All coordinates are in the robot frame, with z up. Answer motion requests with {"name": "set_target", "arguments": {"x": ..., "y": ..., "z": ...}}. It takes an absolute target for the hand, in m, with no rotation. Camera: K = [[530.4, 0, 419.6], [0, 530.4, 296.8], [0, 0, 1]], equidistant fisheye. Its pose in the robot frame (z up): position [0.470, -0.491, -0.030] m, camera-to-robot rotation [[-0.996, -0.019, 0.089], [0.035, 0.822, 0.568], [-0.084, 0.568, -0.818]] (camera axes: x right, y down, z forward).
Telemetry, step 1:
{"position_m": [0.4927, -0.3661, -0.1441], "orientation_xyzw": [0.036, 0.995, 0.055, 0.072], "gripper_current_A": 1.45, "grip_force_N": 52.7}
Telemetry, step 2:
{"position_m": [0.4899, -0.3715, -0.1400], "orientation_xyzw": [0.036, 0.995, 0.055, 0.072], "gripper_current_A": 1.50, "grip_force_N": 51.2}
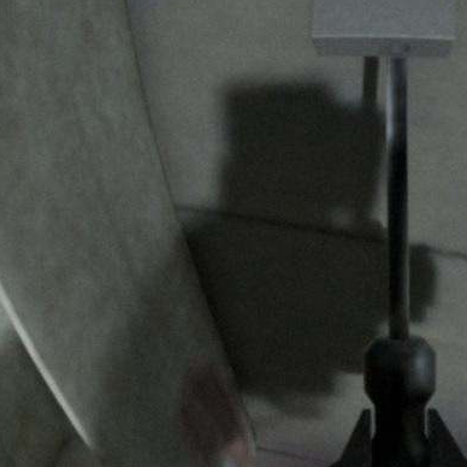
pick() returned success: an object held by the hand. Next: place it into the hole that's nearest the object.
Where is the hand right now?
[0.4899, -0.3715, -0.1400]
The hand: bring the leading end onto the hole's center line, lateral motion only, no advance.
{"name": "set_target", "arguments": {"x": 0.4895, "y": -0.3725, "z": -0.1382}}
